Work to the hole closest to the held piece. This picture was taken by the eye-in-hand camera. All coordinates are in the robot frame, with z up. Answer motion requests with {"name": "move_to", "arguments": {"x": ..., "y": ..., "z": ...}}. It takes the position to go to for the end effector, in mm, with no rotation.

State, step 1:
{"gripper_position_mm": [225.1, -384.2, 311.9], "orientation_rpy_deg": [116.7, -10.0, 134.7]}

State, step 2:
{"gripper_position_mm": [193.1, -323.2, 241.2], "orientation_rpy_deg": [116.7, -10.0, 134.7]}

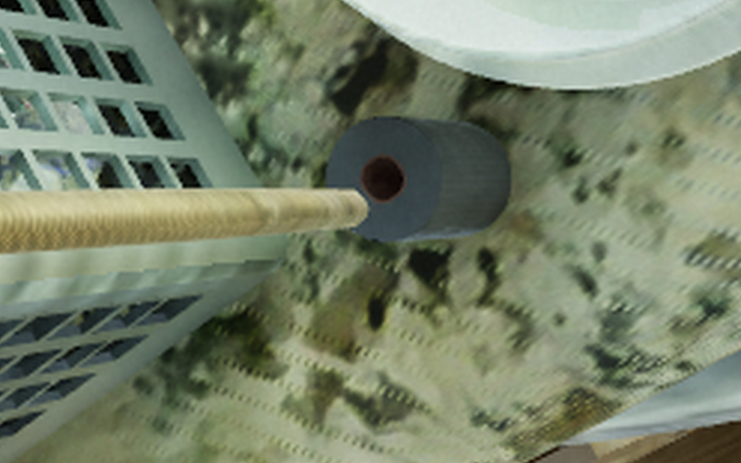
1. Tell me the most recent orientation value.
[116.7, -10.0, 134.7]

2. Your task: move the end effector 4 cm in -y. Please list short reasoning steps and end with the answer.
Now at [193.1, -323.2, 241.2]
Move by [0.0, -40.0, 0.0]
x: 193.1 + 0.0 = 193.1
y: -323.2 - 40.0 = -363.2
z: 241.2 + 0.0 = 241.2
=> {"name": "move_to", "arguments": {"x": 193.1, "y": -363.2, "z": 241.2}}

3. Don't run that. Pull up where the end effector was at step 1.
[225.1, -384.2, 311.9]
